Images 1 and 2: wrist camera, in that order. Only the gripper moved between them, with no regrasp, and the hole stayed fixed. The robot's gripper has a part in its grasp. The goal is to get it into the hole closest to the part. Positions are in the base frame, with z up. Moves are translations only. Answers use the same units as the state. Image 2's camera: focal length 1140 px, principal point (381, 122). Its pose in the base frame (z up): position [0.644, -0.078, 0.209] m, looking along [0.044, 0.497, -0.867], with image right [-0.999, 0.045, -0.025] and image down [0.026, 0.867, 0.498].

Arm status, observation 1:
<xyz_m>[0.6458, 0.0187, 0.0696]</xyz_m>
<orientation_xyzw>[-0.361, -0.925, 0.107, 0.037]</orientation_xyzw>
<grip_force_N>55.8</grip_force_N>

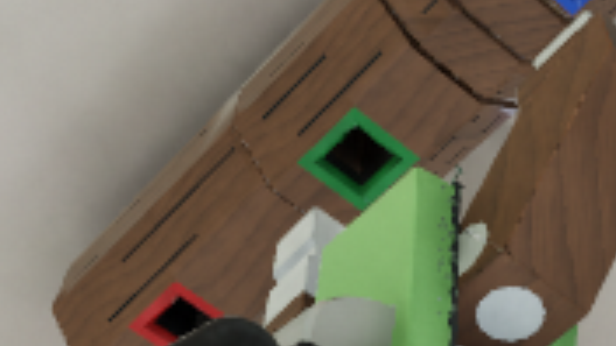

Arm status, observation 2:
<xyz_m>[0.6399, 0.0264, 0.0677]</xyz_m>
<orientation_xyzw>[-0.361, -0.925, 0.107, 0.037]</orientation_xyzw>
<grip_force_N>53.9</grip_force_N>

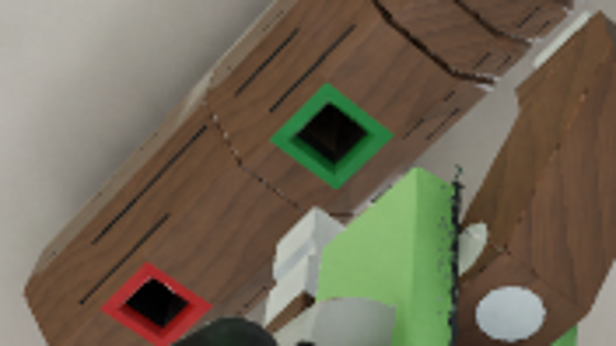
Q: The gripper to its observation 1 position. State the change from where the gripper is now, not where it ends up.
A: [0.0059, -0.0077, 0.0019]
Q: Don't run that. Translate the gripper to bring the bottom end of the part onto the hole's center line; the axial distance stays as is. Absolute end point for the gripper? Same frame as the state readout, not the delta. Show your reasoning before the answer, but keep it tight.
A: Now at [0.6399, 0.0264, 0.0677]
Move by [0.0004, 0.0020, 0.0000]
x: 0.6399 + 0.0004 = 0.6403
y: 0.0264 + 0.0020 = 0.0284
z: 0.0677 + 0.0000 = 0.0677
So: [0.6403, 0.0284, 0.0677]
